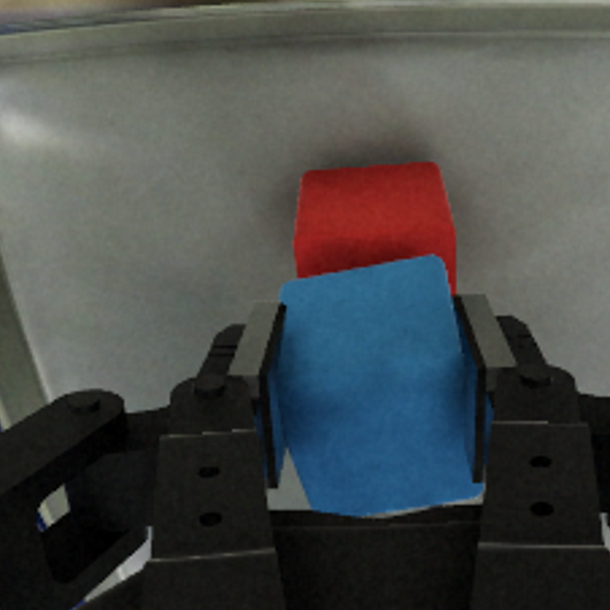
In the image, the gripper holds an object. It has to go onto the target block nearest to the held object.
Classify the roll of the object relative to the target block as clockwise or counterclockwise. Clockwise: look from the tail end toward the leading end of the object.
counterclockwise
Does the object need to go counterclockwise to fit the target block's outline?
No
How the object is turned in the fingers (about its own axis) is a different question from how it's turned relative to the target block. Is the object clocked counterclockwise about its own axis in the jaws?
yes
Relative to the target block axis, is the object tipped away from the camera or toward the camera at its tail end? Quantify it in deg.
1° toward
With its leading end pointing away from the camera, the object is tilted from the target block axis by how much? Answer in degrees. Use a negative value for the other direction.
1
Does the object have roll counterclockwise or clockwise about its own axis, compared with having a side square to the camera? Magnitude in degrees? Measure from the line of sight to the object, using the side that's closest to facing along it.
10° counterclockwise
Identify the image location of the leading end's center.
(377,336)
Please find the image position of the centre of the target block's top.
(379,309)
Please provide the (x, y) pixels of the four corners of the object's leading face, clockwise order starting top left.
(279,278), (440,249), (465,386), (321,411)
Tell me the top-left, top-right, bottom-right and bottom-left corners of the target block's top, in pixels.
(292,241), (454,230), (456,368), (312,378)
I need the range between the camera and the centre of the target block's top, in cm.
17.6 cm
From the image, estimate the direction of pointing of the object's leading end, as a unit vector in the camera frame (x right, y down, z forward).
[0.01, -0.41, 0.91]
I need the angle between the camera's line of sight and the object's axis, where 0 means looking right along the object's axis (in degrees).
37
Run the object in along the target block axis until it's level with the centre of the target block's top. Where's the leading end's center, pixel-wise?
(375,309)
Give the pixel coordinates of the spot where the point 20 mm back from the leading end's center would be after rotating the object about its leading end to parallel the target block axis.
(380,398)
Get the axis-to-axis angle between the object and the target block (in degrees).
1
